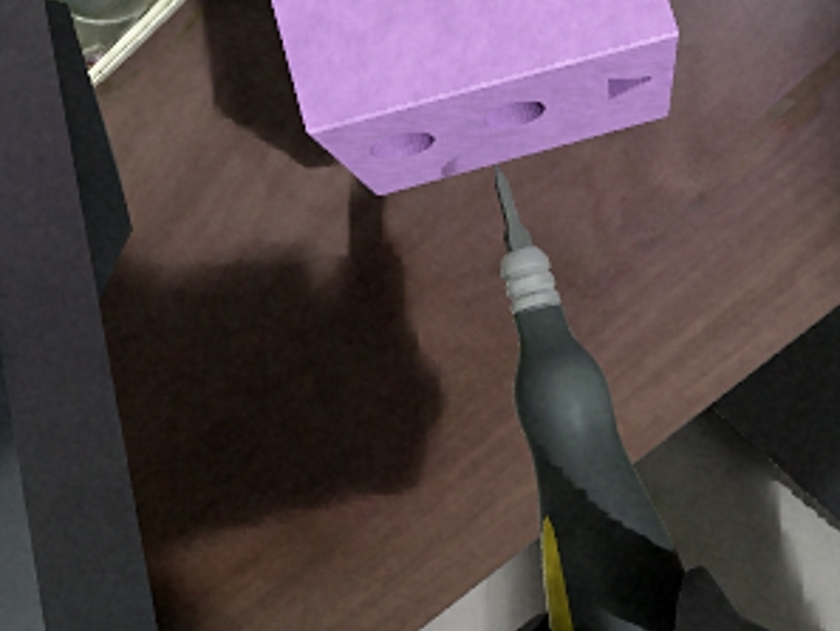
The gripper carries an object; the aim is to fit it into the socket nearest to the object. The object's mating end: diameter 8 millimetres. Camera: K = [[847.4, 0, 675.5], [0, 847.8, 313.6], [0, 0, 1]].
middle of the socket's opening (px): [514, 115]
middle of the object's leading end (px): [496, 165]
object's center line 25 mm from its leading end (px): [538, 312]
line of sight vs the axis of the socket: 68.6°
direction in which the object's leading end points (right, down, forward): [-0.29, -0.95, 0.11]
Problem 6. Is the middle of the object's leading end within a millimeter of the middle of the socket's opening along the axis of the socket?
no
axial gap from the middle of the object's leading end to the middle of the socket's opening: 9 mm
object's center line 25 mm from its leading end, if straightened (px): [539, 312]
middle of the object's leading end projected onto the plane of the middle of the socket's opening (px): [482, 117]
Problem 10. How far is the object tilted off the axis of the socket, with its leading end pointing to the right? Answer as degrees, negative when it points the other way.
0.3
